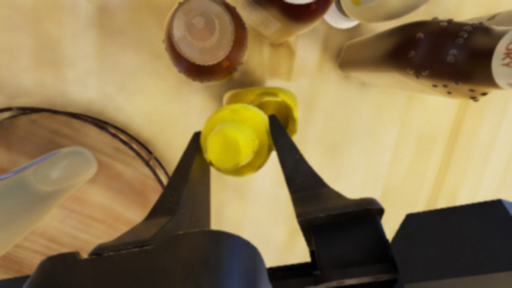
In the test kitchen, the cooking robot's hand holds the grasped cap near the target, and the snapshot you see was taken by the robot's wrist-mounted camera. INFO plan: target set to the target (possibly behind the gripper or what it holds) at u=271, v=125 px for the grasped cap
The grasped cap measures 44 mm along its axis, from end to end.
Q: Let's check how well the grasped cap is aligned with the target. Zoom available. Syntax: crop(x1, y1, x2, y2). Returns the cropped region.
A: crop(130, 10, 340, 220)
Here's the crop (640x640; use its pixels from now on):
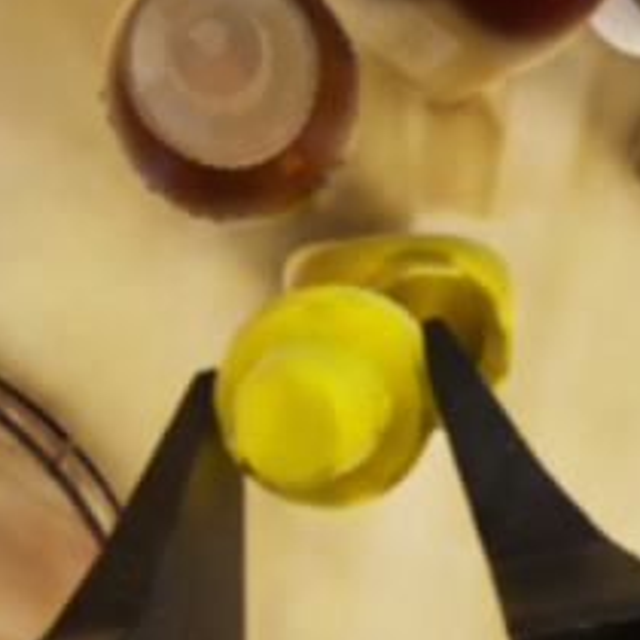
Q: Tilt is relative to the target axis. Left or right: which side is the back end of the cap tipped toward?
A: Left
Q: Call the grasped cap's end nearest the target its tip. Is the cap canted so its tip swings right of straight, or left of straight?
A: Right
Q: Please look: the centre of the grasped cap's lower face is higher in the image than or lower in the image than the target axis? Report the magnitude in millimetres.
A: Lower, 6 mm
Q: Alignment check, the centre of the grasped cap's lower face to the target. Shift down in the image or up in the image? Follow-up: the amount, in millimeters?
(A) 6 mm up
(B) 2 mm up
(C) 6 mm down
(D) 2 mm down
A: A
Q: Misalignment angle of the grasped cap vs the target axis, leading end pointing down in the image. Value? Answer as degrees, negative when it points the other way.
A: 6
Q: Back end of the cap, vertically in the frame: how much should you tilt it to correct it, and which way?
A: 6°, down
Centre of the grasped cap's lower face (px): [338, 389]
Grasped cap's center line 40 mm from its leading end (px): [293, 424]
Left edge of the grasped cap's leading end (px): [238, 389]
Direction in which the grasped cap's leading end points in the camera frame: [0.12, -0.16, 0.98]
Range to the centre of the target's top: 17.3 cm
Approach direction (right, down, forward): [-0.13, -0.25, 0.96]
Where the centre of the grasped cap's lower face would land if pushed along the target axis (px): [336, 381]
